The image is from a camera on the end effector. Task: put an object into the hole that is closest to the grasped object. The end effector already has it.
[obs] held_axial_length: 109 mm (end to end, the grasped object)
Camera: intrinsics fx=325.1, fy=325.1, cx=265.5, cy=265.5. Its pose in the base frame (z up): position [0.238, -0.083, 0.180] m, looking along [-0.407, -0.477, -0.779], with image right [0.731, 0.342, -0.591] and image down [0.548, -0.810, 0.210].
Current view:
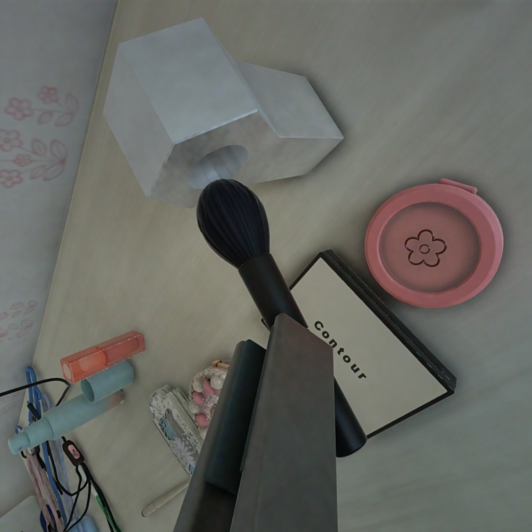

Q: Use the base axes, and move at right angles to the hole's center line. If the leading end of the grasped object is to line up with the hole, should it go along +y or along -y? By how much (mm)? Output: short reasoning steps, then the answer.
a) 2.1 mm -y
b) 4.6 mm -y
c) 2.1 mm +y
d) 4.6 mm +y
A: Move right ≈ 5.0 mm, along [0.37, 0.69, -0.62]
Move farther from the camera ≈ -2.2 mm, along [-0.29, -0.54, -0.79]
y: 5.0 × 0.69 + -2.2 × -0.54 = 4.6 mm
=> d

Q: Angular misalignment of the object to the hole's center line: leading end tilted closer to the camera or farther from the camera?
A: farther

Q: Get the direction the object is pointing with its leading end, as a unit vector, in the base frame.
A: [-0.91, 0.40, -0.13]

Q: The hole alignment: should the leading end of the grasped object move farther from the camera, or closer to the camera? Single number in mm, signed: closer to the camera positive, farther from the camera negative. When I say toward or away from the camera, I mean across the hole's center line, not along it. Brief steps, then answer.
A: Leading end at (214, 185), hole at (218, 168)
Gap along the axis ≈ 4.9 mm
Pushed straight in, it lands at (209, 176)
Its miss has a component of 2.4 px farther from the camera
Scale that way ≈ 1.11 px/mm
Offset = 2.4 / 1.11 = 2.2 mm
=> 2.2

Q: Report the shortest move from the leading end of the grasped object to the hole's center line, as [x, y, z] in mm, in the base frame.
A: [2.5, 4.7, -1.4]

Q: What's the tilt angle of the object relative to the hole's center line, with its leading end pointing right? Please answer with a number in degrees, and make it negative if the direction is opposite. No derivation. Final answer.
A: 1

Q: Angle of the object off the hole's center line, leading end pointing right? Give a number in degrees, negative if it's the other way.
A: 1

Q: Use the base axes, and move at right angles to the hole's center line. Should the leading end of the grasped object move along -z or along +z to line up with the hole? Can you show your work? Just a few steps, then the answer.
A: Move right ≈ 5.0 mm, along [0.37, 0.69, -0.62]
Move farther from the camera ≈ -2.2 mm, along [-0.29, -0.54, -0.79]
z: 5.0 × -0.62 + -2.2 × -0.79 = -1.4 mm
=> -z
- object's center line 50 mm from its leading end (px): (268, 290)
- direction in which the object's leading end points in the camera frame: [-0.45, -0.85, 0.28]
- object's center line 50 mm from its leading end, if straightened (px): (273, 290)
